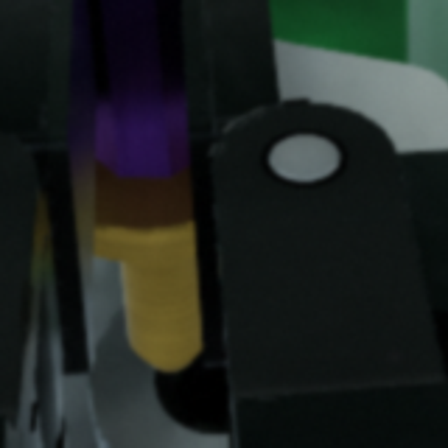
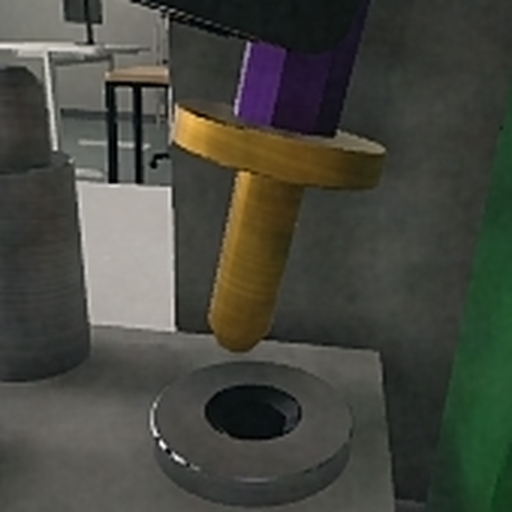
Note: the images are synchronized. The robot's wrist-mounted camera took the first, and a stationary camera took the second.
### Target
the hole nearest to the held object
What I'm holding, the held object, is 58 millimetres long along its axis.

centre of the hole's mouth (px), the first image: (216, 376)
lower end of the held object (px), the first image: (171, 353)
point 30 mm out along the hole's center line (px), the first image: (198, 194)
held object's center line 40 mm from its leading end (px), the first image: (141, 30)
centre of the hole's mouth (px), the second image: (253, 410)
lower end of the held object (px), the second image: (234, 344)
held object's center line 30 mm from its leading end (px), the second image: (287, 106)
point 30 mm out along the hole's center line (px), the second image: (262, 179)
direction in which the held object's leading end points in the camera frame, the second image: [-0.22, 0.90, 0.37]
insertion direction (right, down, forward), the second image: [-0.04, 0.91, 0.41]
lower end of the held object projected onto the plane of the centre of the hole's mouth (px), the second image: (233, 394)
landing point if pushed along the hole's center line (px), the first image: (176, 396)
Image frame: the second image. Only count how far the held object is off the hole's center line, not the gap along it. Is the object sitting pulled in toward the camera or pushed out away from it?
Pushed out away from the camera, 3.7 mm.
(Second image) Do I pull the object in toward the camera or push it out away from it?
Pull it in toward the camera, 3.7 mm.
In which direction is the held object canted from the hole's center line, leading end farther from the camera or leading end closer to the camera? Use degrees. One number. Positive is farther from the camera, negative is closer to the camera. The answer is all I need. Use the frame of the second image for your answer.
-1
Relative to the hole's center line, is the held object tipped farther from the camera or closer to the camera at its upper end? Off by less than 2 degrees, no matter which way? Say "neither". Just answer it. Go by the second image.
neither
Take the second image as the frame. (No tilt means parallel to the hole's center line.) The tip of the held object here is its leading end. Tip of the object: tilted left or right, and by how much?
Left by 10°
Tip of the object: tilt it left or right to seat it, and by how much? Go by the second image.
Right by 10°
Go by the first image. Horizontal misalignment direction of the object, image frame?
left
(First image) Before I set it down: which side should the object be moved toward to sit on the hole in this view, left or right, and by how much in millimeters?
Right, 4.2 millimeters
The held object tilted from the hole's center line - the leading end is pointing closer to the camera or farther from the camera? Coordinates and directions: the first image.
closer
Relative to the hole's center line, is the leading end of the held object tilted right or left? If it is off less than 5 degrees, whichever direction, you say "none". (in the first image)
none
